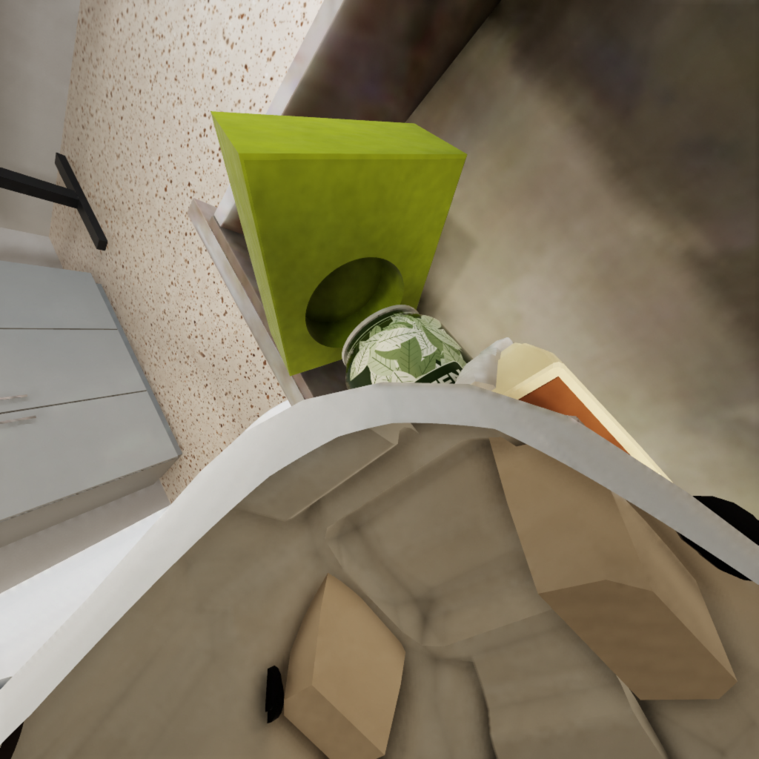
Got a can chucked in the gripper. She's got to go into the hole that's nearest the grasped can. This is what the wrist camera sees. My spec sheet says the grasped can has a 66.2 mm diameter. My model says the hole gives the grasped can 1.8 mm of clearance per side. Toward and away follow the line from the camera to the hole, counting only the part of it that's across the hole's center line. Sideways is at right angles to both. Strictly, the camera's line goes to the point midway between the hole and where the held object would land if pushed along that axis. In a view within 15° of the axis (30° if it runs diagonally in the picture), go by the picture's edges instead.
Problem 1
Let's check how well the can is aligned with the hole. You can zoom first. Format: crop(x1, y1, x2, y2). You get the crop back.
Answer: crop(230, 220, 440, 430)
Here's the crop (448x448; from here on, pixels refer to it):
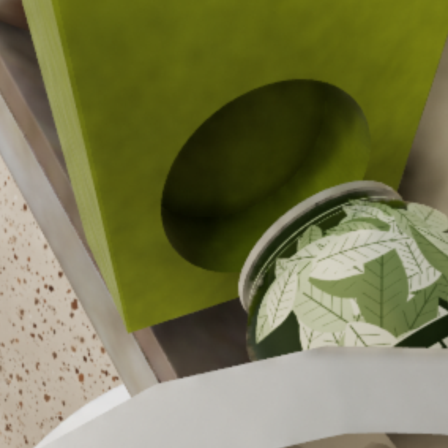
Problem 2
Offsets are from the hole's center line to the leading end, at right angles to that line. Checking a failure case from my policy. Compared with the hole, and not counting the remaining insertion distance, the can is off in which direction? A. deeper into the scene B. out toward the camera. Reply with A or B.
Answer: A
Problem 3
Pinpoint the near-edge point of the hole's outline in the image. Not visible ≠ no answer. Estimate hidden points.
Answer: (216, 111)
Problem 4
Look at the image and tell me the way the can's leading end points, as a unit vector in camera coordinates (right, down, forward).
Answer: [-0.49, -0.76, 0.42]
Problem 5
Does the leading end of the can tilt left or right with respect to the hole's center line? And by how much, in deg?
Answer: 0 degrees
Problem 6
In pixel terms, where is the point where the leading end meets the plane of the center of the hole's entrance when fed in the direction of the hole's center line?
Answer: (279, 195)
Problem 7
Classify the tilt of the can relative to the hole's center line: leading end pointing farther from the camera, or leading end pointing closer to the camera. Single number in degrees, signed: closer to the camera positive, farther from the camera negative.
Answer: 1
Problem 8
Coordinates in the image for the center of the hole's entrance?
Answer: (272, 189)
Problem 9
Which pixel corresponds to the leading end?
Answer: (323, 256)
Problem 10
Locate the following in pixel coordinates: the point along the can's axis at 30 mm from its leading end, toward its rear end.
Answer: (378, 334)
